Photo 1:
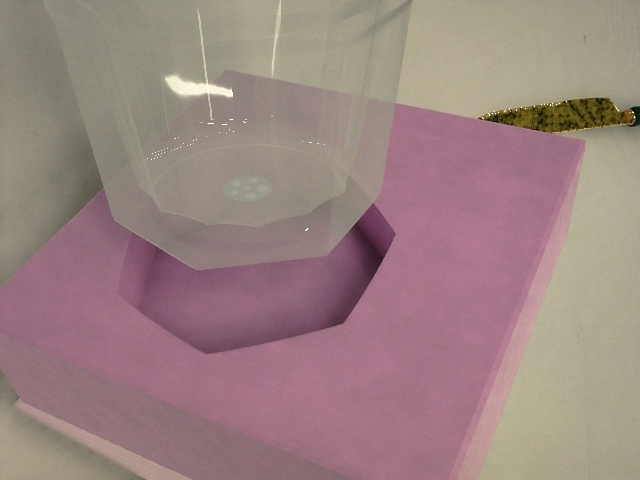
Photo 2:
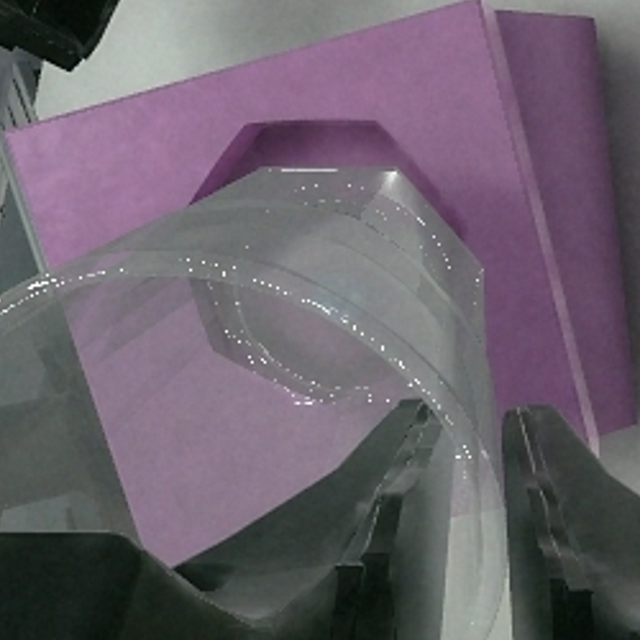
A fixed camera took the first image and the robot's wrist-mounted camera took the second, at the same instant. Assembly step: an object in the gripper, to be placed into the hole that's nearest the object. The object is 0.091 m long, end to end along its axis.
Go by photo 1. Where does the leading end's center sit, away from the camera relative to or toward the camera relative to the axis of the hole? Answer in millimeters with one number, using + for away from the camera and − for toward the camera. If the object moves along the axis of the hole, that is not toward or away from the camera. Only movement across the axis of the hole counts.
10
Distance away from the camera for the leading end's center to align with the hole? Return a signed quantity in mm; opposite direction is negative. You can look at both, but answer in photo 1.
-10
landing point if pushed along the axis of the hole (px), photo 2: [348, 288]
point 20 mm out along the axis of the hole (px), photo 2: [293, 276]
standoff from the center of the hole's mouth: 8 mm
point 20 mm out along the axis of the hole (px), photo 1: [241, 179]
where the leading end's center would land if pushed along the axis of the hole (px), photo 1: [252, 215]
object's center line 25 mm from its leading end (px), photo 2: [314, 341]
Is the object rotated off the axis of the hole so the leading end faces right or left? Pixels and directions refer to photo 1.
left
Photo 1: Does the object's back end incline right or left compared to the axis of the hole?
right
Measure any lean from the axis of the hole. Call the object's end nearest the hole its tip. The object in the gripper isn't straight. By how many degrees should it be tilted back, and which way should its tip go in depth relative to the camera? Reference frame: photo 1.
7°, tip away from the camera
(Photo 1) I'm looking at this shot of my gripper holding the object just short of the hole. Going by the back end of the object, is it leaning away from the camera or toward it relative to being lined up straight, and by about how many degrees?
Away from the camera, 7°
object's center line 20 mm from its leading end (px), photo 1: [243, 121]
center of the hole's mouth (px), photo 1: [254, 241]
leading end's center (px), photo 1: [247, 193]
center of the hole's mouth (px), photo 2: [318, 260]
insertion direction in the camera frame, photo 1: [0.09, 0.71, 0.69]
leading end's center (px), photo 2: [340, 295]
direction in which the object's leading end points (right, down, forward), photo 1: [-0.01, 0.81, 0.58]
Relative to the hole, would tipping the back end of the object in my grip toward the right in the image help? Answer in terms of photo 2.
No
